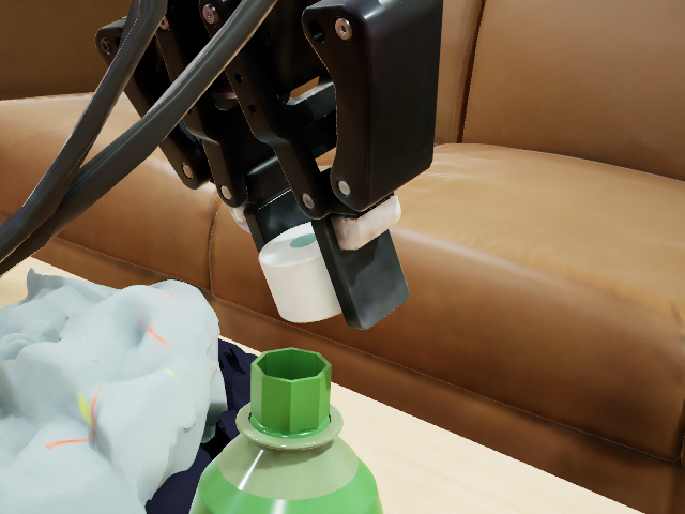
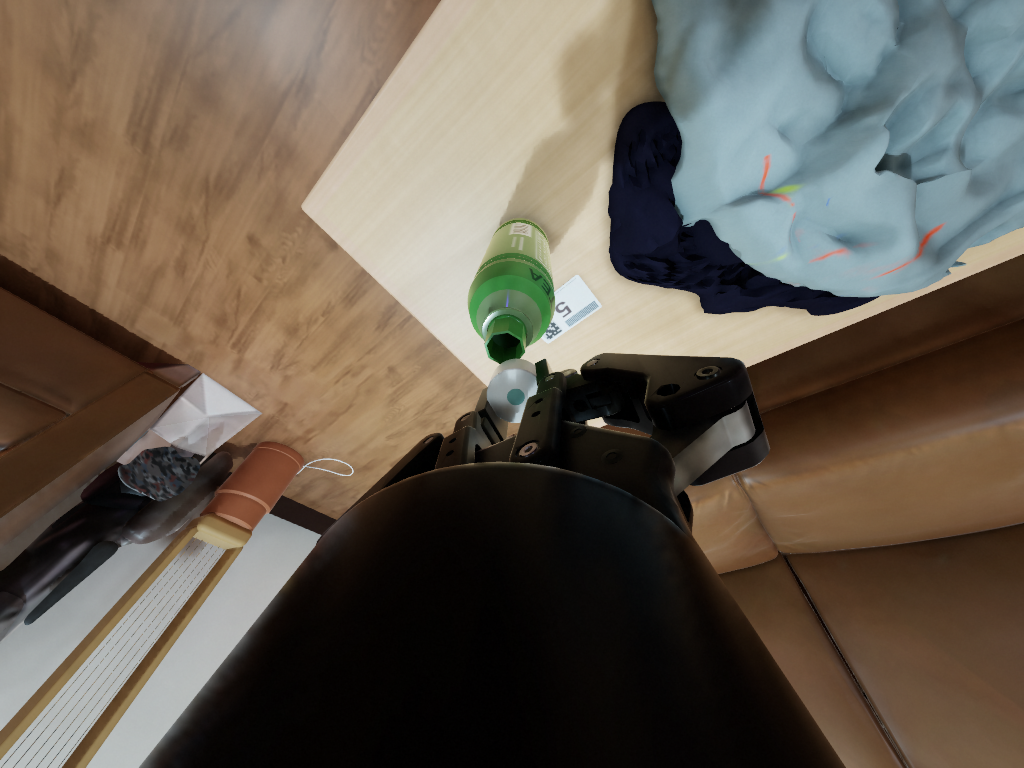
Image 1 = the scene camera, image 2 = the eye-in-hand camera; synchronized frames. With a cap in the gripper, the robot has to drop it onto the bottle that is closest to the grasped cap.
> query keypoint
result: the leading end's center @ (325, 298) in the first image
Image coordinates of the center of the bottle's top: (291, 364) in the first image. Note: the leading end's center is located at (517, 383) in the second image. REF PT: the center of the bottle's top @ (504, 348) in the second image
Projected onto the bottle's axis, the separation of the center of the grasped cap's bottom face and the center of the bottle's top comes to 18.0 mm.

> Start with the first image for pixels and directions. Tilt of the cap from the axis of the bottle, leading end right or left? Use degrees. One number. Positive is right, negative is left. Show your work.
Leading end at (325, 298)
20 mm back along its center line: (304, 242)
If it were straight, that would be at (327, 237)
The difference has a component of 22.6 px left
At about 3.27 px/mm, that's 22.6 / 3.27 = 6.9 mm
Its rear end leans asin(6.9 / 20) = 20° that way, so its leading end points right
Answer: 20
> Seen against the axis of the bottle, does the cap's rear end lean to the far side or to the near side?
Near side
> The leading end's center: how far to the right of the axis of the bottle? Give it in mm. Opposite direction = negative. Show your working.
Leading end at (325, 298), bottle at (291, 364)
Gap along the axis ≈ 18.0 mm
Pushed straight on, it lands at (322, 350)
Its miss has a component of 31.1 px right
Scale that way ≈ 3.19 px/mm
Offset = 31.1 / 3.19 = 9.7 mm
Answer: 9.7
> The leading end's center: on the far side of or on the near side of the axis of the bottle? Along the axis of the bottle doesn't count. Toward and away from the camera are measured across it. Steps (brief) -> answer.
The first image: leading end at (325, 298), bottle at (291, 364)
The second image: leading end at (517, 383), bottle at (504, 348)
Let g be the gap along the axis, d the offset away from the first image's camera, and s the offset to the right in the first image
s ≈ 9.8 mm
In the first image it looks 20.7 mm out along the axis: 0.9 g + 0.44 d - 0.01 s = 20.7
In the second image it looks 10.0 mm across the axis (right is positive): 1.0 d - 0.06 s = 10.0
Solving: g = 17.9 mm, d = 10.6 mm
Answer: Far side
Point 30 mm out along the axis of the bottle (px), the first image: (293, 273)
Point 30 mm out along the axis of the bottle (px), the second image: (499, 380)
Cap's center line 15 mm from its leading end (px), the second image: (516, 393)
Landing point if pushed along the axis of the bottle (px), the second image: (518, 365)
